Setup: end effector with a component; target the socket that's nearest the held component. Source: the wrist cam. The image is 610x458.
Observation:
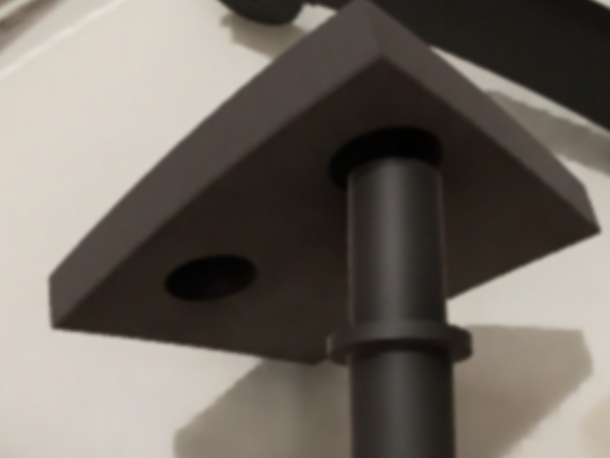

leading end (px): (394, 179)
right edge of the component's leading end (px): (440, 176)
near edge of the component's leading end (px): (387, 157)
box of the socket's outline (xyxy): [328, 126, 443, 194]
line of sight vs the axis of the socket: 56 degrees
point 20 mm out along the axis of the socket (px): (413, 266)
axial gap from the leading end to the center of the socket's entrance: 4.2 mm
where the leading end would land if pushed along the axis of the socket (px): (388, 159)
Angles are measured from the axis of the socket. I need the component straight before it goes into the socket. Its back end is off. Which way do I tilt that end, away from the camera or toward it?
Toward the camera.
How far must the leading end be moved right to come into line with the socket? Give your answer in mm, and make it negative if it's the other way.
-0.5
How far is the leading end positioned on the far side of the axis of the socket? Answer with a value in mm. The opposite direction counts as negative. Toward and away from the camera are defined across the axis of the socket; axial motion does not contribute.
-0.8
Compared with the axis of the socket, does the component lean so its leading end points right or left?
right
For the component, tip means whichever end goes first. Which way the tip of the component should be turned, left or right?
It should be turned to the left.
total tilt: 12 degrees
